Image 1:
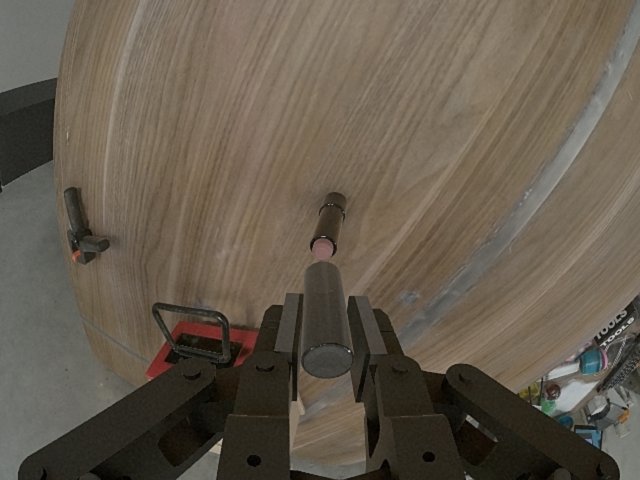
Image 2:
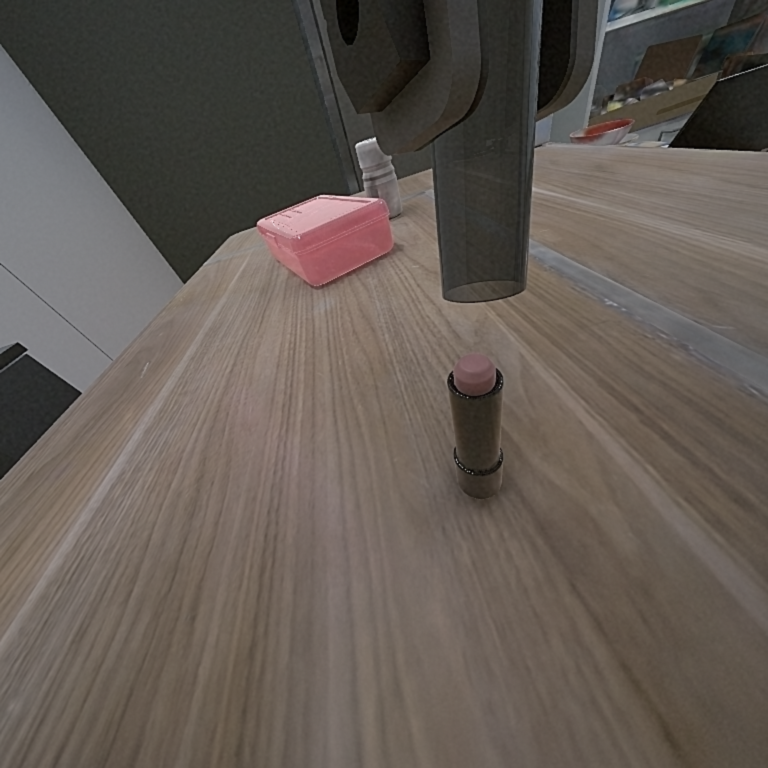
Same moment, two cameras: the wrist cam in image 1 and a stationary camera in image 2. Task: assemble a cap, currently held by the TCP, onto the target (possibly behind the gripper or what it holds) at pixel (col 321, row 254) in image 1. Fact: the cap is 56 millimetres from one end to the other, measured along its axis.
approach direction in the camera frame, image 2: [0.24, 0.70, 0.67]
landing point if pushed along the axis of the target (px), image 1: (327, 255)
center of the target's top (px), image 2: (473, 361)
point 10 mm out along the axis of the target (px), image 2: (472, 332)
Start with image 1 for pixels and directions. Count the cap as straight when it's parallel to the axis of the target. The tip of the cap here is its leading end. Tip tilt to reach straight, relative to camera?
11° toward the camera.
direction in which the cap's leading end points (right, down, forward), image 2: [0.19, 0.85, 0.49]
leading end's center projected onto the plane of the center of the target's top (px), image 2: (483, 355)
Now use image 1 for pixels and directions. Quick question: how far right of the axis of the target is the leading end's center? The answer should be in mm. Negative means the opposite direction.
3.5
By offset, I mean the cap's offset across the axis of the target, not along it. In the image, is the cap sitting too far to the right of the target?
Yes
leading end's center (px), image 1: (322, 277)
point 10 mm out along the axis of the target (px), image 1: (318, 265)
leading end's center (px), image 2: (482, 291)
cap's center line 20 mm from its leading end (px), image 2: (480, 190)
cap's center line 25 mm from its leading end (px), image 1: (324, 308)
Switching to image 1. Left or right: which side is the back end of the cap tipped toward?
Right
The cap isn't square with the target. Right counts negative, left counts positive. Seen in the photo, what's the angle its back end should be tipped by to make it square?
8°
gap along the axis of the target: 19.8 mm
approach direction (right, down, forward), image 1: [0.16, -0.52, 0.84]
